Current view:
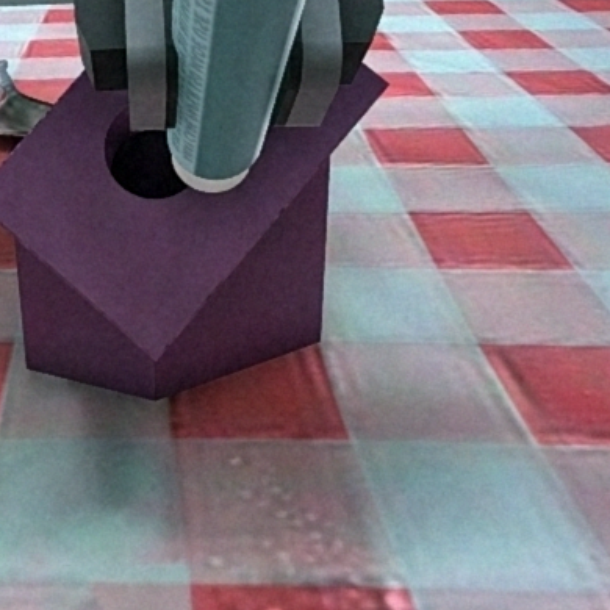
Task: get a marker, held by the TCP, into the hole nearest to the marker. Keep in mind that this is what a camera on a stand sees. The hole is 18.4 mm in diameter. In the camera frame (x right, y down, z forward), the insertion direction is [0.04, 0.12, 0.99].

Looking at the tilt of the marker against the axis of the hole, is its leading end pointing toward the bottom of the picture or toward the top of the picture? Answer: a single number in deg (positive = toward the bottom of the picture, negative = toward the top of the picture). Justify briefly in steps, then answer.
Leading end at [211, 157]
50 mm back along its center line: [235, 14]
If it were straight, that would be at [239, 102]
The difference has a component of 91.4 px toward the top of the picture
At about 7.85 px/mm, that's 91.4 / 7.85 = 11.6 mm
Its rear end leans asin(11.6 / 50) = 13° that way, so its leading end points toward the bottom of the picture
So: 13
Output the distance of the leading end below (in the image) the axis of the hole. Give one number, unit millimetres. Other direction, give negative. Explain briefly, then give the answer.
Leading end at [211, 157], hole at [154, 148]
Gap along the axis ≈ 4.9 mm
Pushed straight in, it lands at [209, 160]
Its miss has a component of 12.2 px toward the bottom of the picture
Scale that way ≈ 5.45 px/mm
Offset = 12.2 / 5.45 = 2.2 mm
So: 2.2
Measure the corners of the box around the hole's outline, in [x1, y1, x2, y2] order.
[104, 98, 205, 199]
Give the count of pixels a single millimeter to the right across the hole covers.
5.5
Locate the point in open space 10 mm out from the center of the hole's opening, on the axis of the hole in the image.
[155, 140]
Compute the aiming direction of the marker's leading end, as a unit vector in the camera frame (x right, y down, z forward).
[0.04, 0.35, 0.94]
